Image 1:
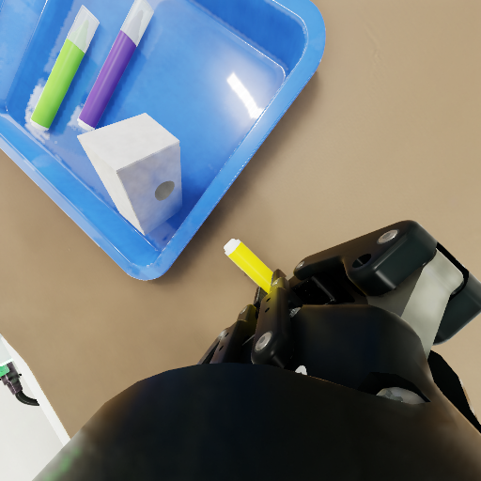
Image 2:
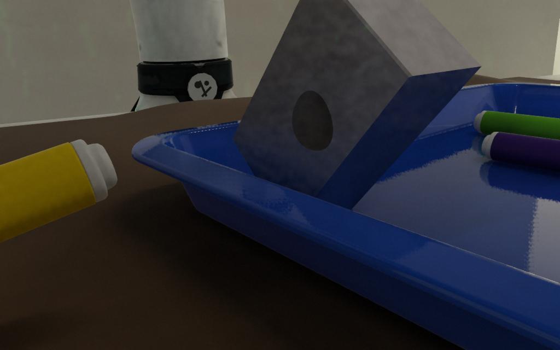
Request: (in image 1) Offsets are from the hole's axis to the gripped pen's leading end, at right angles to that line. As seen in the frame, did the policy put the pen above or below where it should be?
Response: Above

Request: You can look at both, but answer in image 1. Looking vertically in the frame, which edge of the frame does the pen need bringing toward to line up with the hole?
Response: The bottom edge

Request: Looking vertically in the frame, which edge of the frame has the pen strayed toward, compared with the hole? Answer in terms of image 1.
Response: The top edge

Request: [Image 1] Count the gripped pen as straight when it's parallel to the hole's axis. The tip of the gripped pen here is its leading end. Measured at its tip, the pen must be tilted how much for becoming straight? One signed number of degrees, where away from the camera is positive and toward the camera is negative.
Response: +13°

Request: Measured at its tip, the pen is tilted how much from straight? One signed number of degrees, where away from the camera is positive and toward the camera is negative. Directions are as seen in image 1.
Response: -13°

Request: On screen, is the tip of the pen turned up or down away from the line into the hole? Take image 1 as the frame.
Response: up

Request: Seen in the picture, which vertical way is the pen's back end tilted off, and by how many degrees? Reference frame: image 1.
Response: Down, 3°
